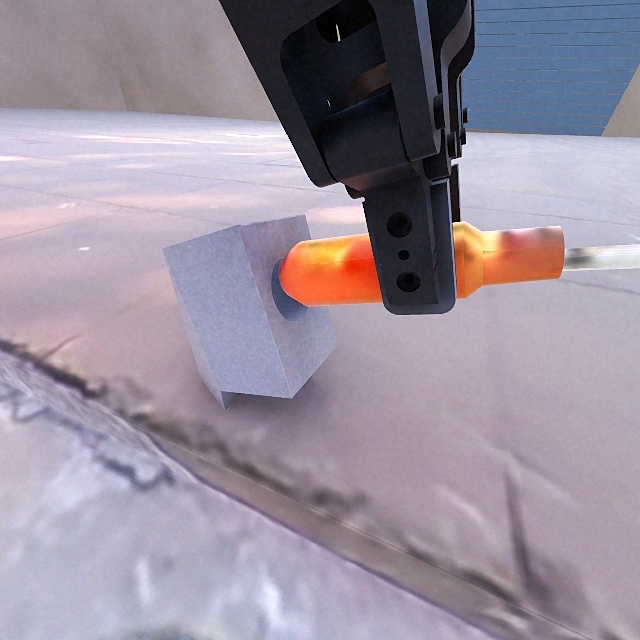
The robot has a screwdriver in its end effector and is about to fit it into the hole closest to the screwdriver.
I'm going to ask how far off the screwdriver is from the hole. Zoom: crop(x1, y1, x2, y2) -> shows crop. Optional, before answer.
crop(190, 70, 520, 400)
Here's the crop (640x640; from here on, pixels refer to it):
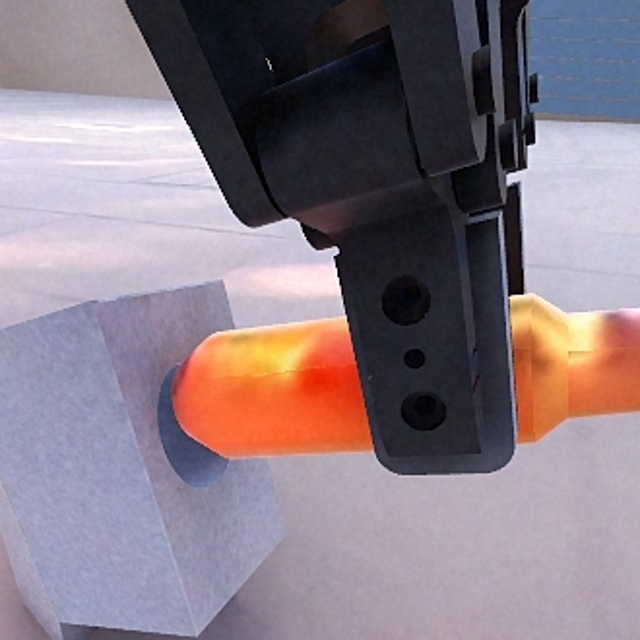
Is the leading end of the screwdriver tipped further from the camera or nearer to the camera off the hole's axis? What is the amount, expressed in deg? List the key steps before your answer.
If it were straight, the screwdriver would be seen about 55° from end-on
It's seen about 55° from end-on
Its tail end leans 55 - 55 = 0°
Final answer: 0 degrees
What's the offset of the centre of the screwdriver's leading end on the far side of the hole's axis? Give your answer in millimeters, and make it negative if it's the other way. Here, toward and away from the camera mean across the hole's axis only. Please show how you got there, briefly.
Leading end at (194, 398), hole at (198, 425)
Gap along the axis ≈ 2.2 mm
Pushed straight in, it lands at (186, 400)
Its miss has a component of 7.2 px nearer to the camera
Scale that way ≈ 2.41 px/mm
Offset = 7.2 / 2.41 = 3.0 mm
Final answer: -3.0
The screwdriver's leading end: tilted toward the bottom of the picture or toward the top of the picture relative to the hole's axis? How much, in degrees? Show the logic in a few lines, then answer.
Leading end at (194, 398)
50 mm back along its center line: (406, 383)
If it were straight, that would be at (404, 364)
The difference has a component of 19.6 px toward the bottom of the picture
At about 5.26 px/mm, that's 19.6 / 5.26 = 3.7 mm
Its tail end leans asin(3.7 / 50) = 4° that way, so its leading end points toward the top of the picture
Final answer: 4 degrees up
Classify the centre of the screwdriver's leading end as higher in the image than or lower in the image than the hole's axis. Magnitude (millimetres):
6.4 mm higher
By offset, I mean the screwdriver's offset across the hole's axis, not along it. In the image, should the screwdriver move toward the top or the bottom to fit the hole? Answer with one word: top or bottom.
bottom
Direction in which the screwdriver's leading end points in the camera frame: [-0.87, -0.02, 0.49]
